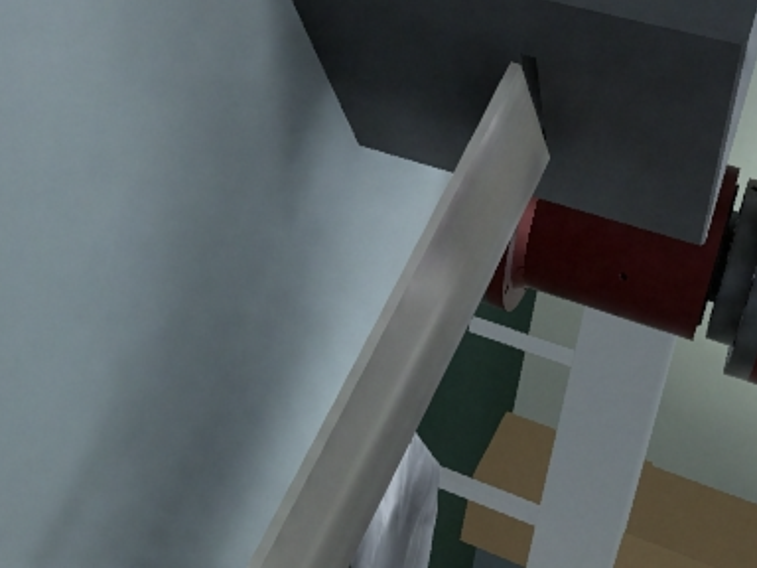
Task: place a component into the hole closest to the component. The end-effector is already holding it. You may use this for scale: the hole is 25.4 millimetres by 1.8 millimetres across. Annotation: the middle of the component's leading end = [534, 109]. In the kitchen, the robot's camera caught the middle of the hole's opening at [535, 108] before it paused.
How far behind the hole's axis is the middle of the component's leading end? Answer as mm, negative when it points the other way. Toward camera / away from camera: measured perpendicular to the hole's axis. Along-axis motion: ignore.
-1.8
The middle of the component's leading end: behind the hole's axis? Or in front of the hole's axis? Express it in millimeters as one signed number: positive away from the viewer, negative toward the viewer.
-1.8
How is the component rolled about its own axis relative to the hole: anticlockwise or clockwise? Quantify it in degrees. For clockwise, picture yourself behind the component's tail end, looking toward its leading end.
4 degrees anticlockwise
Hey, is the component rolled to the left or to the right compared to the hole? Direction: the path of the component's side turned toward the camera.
Left
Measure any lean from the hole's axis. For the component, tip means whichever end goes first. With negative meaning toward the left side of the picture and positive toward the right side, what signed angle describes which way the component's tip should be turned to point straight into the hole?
-6°
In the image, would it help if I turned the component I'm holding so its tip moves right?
No
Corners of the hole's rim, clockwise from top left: [520, 53], [536, 57], [547, 154], [534, 150]
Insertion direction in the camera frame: [0.37, -0.84, 0.39]
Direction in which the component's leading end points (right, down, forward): [0.46, -0.81, 0.37]
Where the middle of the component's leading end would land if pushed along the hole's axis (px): [537, 102]
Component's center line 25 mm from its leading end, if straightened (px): [462, 299]
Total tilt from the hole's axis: 6 degrees
